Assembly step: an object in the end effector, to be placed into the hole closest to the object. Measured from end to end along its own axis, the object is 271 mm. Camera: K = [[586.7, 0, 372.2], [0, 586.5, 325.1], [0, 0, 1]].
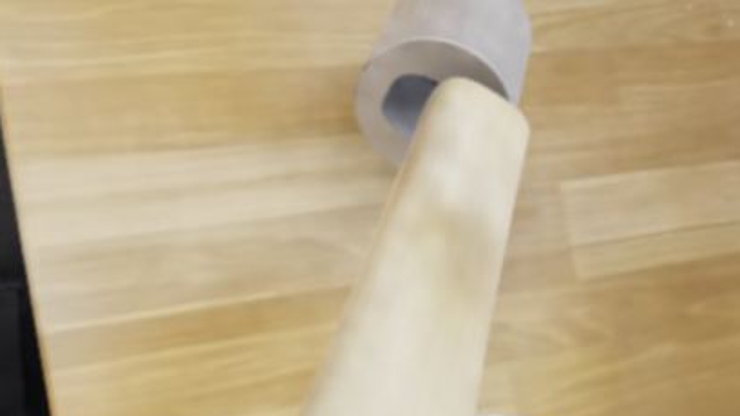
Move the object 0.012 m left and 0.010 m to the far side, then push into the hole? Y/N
No. Tilt the object's back end 4 degrees to the far side, pivoting on its leading end. Then make that move, and push it straight in.
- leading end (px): (476, 120)
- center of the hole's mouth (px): (431, 117)
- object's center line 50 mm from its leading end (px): (437, 251)
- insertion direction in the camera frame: [0.27, -0.80, 0.54]
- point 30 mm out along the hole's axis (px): (405, 188)
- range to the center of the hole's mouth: 17.5 cm
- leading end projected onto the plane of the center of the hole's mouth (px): (481, 100)
